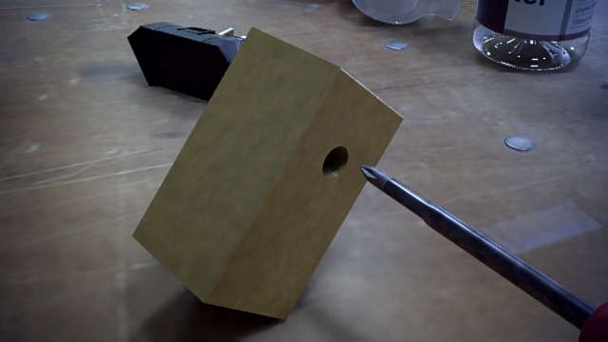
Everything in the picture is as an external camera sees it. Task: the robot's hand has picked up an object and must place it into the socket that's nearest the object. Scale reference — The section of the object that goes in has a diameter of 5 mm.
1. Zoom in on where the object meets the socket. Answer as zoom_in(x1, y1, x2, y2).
zoom_in(310, 90, 450, 230)
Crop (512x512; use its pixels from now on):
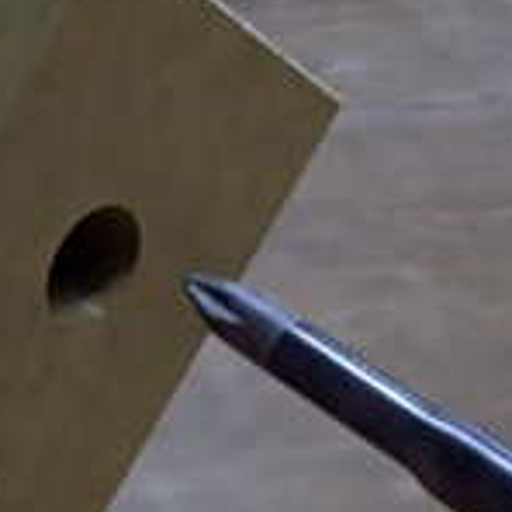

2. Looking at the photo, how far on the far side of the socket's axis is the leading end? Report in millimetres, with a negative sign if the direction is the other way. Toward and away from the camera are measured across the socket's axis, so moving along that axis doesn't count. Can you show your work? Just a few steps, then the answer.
Leading end at [189, 282], socket at [94, 265]
Gap along the axis ≈ 8.8 mm
Pushed straight in, it lands at [113, 238]
Its miss has a component of 3.6 px further from the camera
Scale that way ≈ 7.25 px/mm
Offset = 3.6 / 7.25 = 0.5 mm
=> 0.5

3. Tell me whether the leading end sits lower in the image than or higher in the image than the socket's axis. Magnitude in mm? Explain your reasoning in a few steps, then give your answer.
Leading end at [189, 282], socket at [94, 265]
Gap along the axis ≈ 8.8 mm
Pushed straight in, it lands at [113, 238]
Its miss has a component of 33.2 px toward the top of the picture
Scale that way ≈ 12.2 px/mm
Offset = 33.2 / 12.2 = 2.7 mm
=> higher, 2.7 mm

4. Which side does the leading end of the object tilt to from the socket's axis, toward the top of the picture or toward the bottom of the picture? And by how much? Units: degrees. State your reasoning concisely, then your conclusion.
Leading end at [189, 282]
30 mm back along its center line: [478, 476]
If it were straight, that would be at [484, 451]
The difference has a component of 24.8 px toward the bottom of the picture
At about 13.76 px/mm, that's 24.8 / 13.76 = 1.8 mm
Its tail end leans asin(1.8 / 30) = 3° that way, so its leading end points toward the top of the picture
=> up, 3°

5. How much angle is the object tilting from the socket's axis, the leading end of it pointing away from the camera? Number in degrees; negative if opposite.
-2

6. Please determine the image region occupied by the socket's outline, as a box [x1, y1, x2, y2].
[46, 205, 140, 324]

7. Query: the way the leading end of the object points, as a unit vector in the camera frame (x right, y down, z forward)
[-0.66, -0.48, 0.59]

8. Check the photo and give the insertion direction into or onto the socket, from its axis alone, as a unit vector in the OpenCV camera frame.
[-0.66, -0.41, 0.62]
